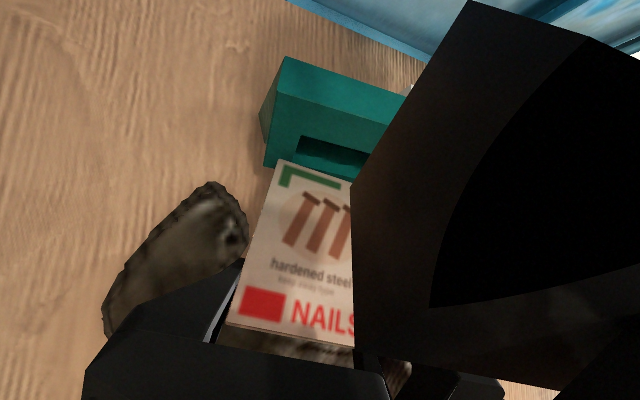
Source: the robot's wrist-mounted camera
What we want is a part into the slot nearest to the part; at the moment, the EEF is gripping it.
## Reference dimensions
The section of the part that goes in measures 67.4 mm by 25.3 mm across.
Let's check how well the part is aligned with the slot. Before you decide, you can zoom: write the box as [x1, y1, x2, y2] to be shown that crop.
[160, 30, 520, 390]
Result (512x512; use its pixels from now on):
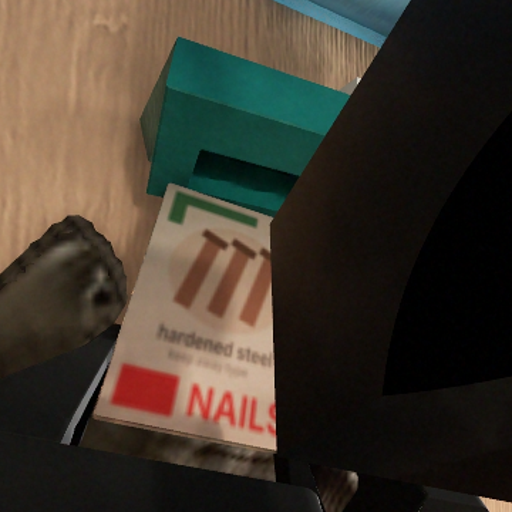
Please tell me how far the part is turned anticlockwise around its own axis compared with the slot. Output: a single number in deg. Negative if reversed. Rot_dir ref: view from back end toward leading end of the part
-1
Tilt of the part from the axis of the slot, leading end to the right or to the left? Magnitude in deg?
Right, 5 degrees
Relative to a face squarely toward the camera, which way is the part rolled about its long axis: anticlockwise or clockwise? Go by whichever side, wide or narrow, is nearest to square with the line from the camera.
Clockwise
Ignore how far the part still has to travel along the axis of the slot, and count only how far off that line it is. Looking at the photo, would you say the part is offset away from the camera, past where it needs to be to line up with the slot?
Yes
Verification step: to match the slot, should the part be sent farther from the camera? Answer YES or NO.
NO
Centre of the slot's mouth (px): (267, 189)
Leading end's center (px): (232, 219)
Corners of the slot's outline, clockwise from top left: (200, 148), (350, 189), (320, 221), (186, 189)
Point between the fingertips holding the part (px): (199, 356)
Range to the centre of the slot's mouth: 16.2 cm
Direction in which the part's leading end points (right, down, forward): [0.15, -0.84, 0.52]
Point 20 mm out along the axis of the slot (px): (267, 226)
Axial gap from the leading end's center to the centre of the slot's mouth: 6.9 mm
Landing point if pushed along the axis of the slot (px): (232, 208)
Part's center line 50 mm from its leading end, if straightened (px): (225, 321)
